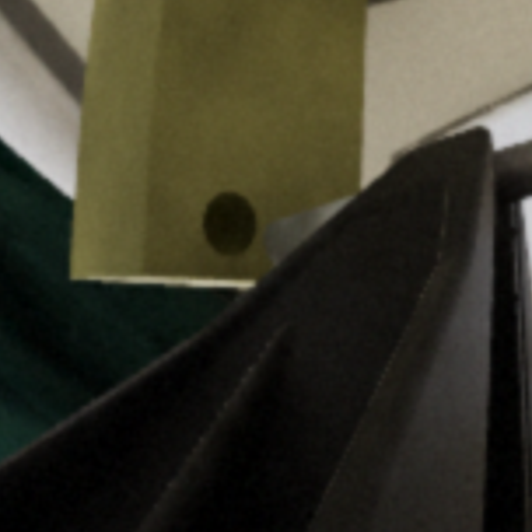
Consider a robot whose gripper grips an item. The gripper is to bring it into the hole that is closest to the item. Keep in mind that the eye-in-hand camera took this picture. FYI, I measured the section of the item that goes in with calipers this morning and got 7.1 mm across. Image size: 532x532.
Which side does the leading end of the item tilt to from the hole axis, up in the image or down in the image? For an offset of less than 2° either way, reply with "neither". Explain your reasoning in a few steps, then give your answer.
Leading end at [278, 244]
30 mm back along its center line: [458, 190]
If it were straight, that would be at [427, 233]
The difference has a component of 40.7 px up in the image
At about 7.79 px/mm, that's 40.7 / 7.79 = 5.2 mm
Its rear end leans asin(5.2 / 30) = 10° that way, so its leading end points down in the image
Answer: Down

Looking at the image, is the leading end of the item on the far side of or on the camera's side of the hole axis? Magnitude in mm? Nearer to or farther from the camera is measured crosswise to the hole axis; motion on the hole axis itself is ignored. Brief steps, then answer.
Leading end at [278, 244], hole at [230, 223]
Gap along the axis ≈ 9.8 mm
Pushed straight in, it lands at [241, 247]
Its miss has a component of 8.3 px away from the camera
Scale that way ≈ 5.12 px/mm
Offset = 8.3 / 5.12 = 1.6 mm
Answer: 1.6 mm to the far side

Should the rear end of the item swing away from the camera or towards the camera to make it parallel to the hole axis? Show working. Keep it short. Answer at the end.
Leading end at [278, 244]
30 mm back along its center line: [458, 190]
If it were straight, that would be at [427, 233]
The difference has a component of 45.7 px away from the camera
At about 5.02 px/mm, that's 45.7 / 5.02 = 9.1 mm
Its rear end leans asin(9.1 / 30) = 18° that way, so its leading end points towards the camera
Answer: Towards
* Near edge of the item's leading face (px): [264, 245]
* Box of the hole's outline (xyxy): [203, 191, 256, 256]
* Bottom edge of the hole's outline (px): [233, 256]
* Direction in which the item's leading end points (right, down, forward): [-0.88, 0.25, 0.40]
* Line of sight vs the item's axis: 56°
